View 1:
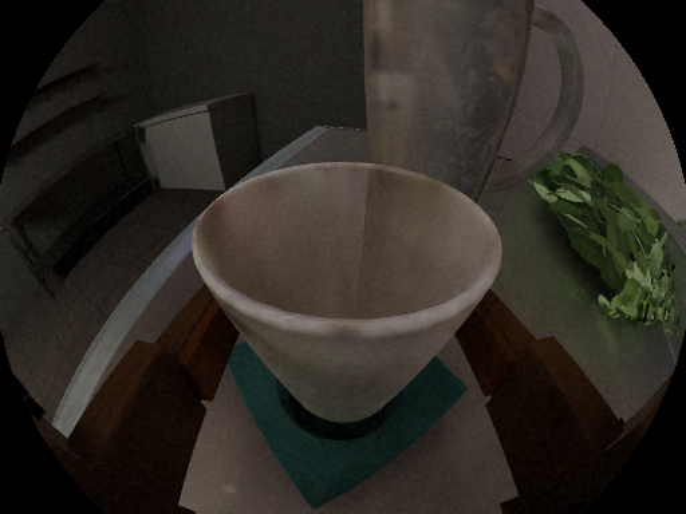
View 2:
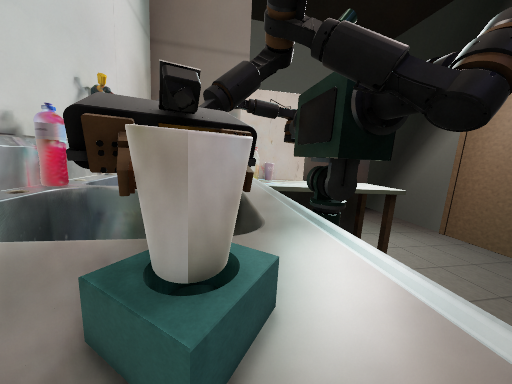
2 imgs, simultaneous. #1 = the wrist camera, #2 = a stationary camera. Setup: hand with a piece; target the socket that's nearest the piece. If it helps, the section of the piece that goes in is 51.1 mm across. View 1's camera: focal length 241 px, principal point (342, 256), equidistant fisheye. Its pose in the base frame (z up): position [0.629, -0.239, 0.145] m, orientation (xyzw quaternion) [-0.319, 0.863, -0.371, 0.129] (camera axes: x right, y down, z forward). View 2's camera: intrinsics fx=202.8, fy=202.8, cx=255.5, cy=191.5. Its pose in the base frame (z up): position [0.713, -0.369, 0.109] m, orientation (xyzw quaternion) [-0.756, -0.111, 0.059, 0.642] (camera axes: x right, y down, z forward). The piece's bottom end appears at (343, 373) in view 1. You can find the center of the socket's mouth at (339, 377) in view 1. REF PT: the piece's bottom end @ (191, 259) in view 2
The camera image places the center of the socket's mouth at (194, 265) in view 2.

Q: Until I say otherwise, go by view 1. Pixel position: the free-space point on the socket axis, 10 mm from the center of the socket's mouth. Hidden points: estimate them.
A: (339, 370)

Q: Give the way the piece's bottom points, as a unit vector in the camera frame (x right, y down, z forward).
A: [-0.01, 0.79, 0.61]

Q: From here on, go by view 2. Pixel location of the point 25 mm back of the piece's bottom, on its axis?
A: (192, 221)

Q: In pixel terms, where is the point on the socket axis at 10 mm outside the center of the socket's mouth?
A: (194, 250)

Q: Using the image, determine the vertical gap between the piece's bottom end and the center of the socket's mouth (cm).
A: 0.5 cm

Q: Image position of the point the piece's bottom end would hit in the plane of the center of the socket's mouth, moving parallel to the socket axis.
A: (191, 266)

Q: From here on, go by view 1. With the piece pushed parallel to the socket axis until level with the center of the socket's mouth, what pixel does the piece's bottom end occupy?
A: (343, 377)

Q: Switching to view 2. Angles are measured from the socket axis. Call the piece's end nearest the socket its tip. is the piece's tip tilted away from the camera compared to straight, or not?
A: yes

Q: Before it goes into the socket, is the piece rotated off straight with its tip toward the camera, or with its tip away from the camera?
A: It's rotated with its tip away from the camera.

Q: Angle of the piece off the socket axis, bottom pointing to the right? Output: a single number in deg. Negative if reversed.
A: -1.0

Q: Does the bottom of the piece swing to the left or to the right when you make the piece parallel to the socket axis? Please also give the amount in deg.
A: Right, 1.0°

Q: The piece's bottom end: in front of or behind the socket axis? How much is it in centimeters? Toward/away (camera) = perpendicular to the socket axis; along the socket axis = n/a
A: 0.0 cm

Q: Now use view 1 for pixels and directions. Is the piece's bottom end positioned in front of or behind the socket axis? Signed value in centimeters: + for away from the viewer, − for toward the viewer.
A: 0.0
